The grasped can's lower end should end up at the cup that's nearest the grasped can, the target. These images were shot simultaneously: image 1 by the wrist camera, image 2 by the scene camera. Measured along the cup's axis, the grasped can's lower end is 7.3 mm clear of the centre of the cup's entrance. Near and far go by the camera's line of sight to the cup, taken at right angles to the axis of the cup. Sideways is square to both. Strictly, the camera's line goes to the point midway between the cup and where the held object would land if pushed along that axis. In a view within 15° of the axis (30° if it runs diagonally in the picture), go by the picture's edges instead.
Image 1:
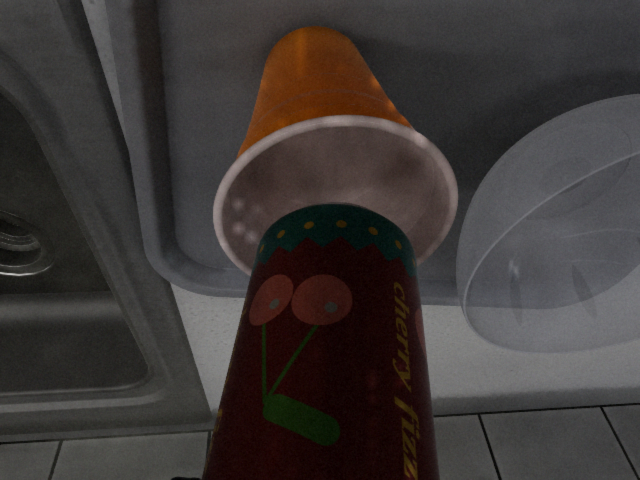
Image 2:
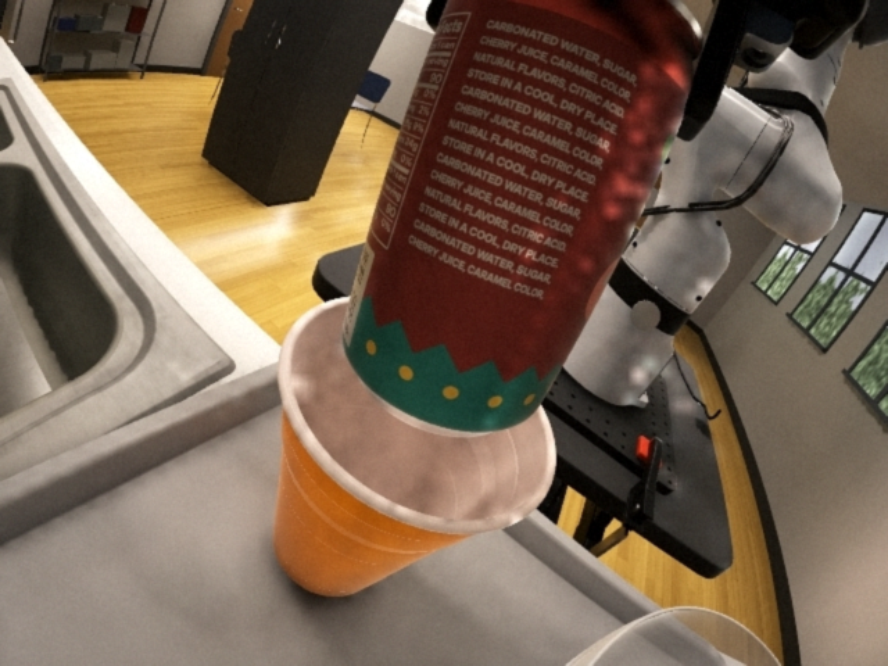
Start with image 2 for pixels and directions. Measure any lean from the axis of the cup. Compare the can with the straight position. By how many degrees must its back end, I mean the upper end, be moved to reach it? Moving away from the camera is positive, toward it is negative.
-2°
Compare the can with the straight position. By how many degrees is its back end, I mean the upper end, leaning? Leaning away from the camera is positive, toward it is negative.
+2°
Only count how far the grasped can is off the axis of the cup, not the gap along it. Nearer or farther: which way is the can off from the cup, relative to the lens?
Nearer
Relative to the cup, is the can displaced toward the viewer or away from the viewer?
Toward the viewer
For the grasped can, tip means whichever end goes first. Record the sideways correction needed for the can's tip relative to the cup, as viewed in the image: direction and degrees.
Left, 9°
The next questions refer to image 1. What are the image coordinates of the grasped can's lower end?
(336, 247)
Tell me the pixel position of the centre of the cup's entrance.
(337, 225)
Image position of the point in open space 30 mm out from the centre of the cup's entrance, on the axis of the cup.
(346, 289)
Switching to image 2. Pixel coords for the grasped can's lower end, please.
(435, 378)
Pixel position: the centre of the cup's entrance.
(432, 390)
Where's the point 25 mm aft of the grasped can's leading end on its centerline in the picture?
(467, 302)
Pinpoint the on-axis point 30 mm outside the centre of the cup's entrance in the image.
(482, 313)
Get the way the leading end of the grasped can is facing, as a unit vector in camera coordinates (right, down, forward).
[-0.33, 0.83, 0.46]
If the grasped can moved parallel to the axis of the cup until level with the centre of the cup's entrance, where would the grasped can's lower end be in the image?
(424, 395)
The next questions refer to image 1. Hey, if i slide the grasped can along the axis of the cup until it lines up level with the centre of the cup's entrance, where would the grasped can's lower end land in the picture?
(334, 233)
